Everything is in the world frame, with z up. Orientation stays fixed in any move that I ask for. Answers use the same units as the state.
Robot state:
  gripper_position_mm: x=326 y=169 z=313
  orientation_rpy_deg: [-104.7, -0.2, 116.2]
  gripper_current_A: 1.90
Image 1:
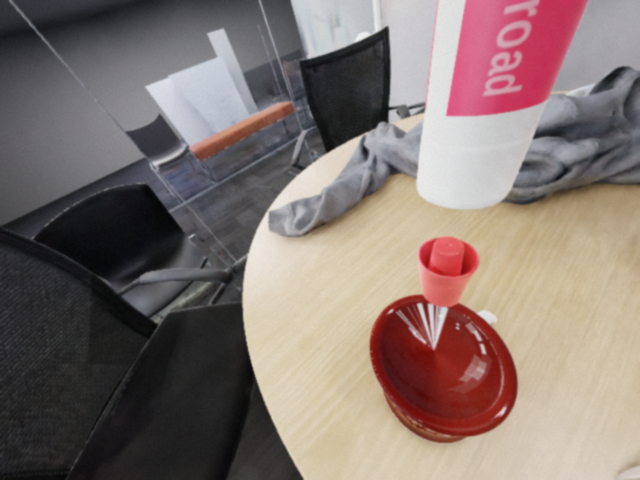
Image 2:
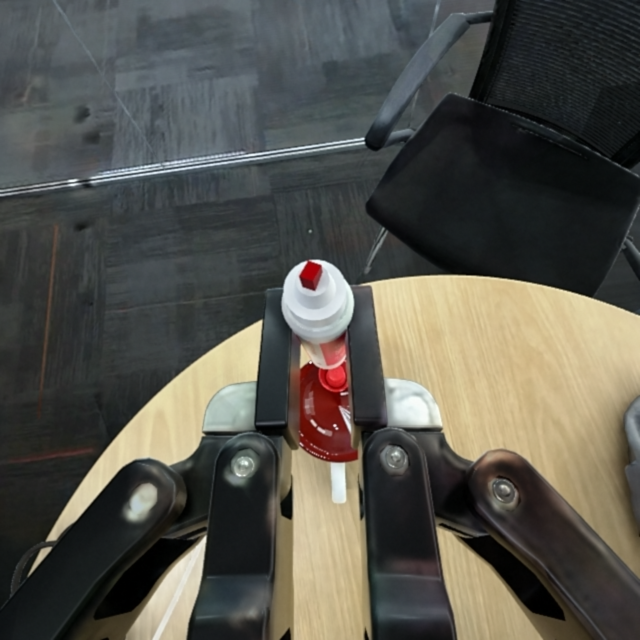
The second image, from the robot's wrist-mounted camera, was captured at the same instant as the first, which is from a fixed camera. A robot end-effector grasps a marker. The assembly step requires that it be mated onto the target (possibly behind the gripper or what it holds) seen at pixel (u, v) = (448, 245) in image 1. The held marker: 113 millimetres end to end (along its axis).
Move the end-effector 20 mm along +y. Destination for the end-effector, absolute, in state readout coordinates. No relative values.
x=326 y=189 z=313

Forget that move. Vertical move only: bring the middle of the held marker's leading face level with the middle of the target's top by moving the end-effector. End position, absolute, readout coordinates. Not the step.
x=326 y=169 z=286
